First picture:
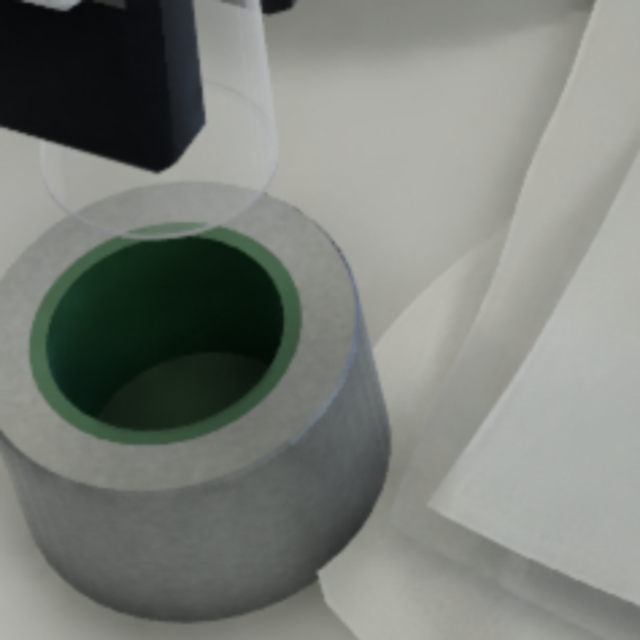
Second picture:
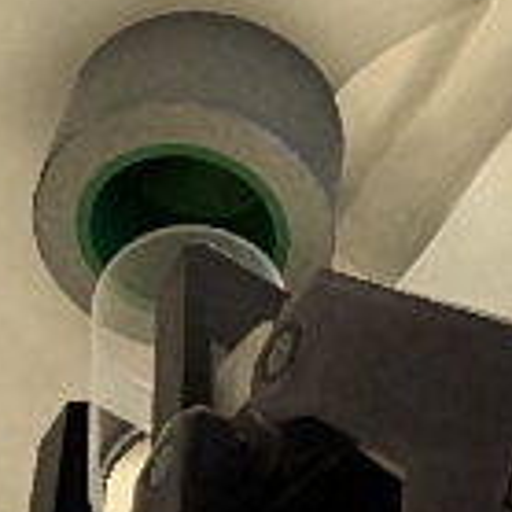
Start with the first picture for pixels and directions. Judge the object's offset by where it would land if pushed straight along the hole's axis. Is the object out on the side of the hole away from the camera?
Yes
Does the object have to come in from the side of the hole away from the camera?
Yes
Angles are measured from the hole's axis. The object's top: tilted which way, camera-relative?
Away from the camera.
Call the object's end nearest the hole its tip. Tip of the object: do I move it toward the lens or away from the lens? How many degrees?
Away from the lens, 7°
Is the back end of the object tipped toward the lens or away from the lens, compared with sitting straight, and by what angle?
Away from the lens, 7°
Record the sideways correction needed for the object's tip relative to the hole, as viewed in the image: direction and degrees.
Right, 8°
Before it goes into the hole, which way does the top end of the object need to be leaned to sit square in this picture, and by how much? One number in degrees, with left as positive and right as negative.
8°
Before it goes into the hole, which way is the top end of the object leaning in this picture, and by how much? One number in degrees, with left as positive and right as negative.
-8°
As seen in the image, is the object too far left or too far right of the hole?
Too far right
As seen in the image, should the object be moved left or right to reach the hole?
Left
